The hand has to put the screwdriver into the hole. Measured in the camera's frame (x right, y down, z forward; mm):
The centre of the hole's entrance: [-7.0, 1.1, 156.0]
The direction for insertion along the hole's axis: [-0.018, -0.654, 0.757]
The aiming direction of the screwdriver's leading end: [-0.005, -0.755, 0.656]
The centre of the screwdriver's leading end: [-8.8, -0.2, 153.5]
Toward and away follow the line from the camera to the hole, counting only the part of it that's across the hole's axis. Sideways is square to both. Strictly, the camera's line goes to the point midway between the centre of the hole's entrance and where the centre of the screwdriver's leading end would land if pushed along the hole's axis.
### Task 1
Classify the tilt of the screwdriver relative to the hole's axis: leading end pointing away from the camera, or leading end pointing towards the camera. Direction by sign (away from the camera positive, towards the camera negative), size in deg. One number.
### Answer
-8
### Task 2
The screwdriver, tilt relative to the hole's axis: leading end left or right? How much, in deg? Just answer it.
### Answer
0°
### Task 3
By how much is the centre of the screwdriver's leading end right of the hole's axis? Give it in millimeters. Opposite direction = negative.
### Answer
-2
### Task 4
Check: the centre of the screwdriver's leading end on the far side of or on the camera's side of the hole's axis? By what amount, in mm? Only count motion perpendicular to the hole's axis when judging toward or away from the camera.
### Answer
2 mm to the camera's side
